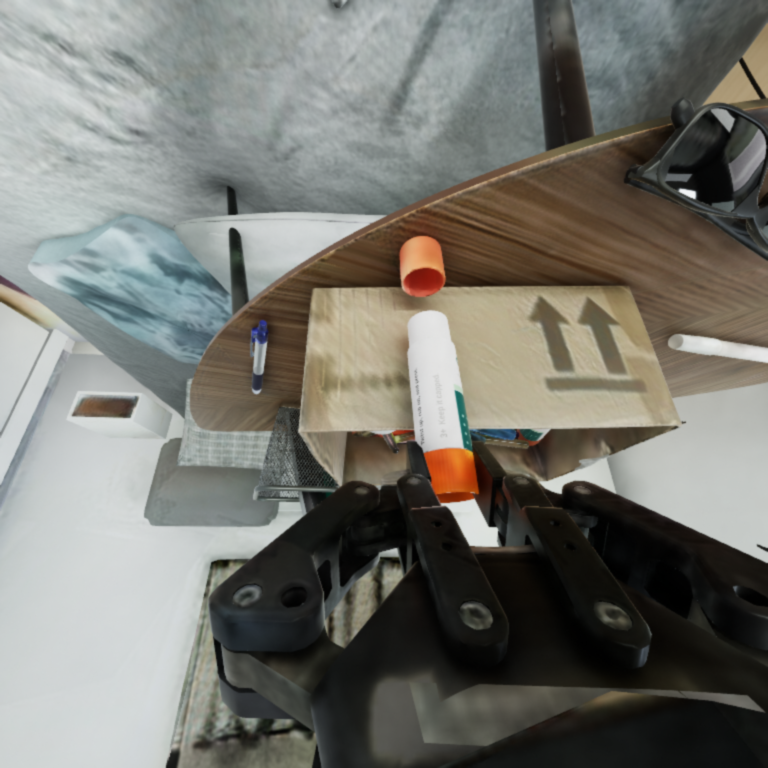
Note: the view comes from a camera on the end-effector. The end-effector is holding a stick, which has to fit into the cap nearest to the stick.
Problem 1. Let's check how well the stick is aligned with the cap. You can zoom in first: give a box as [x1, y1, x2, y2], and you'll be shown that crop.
[280, 160, 580, 460]
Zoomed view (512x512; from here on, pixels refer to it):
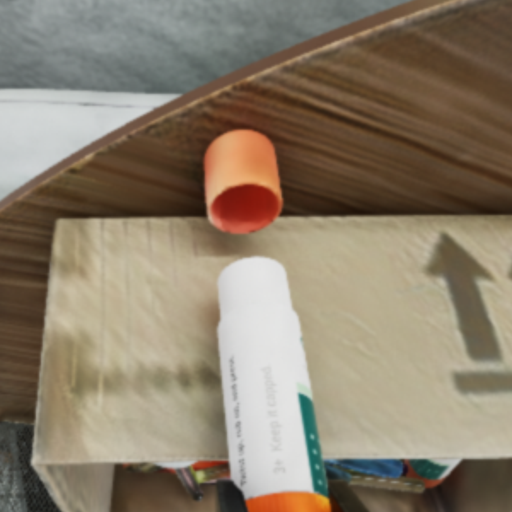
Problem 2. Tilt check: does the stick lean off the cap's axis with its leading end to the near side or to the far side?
far side
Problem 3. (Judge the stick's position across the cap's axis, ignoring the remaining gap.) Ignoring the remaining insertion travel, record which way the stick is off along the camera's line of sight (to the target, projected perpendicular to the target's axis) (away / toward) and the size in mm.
Away, 7 mm
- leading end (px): (251, 280)
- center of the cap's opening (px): (244, 209)
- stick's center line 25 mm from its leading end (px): (259, 340)
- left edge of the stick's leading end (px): (217, 284)
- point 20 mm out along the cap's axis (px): (249, 255)
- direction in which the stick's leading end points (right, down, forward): [-0.04, -0.87, 0.49]
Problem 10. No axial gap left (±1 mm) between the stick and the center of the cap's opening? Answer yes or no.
no
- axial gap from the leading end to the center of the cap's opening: 25 mm
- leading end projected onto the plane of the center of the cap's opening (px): (246, 223)
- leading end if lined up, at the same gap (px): (250, 267)
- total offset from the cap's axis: 7 mm
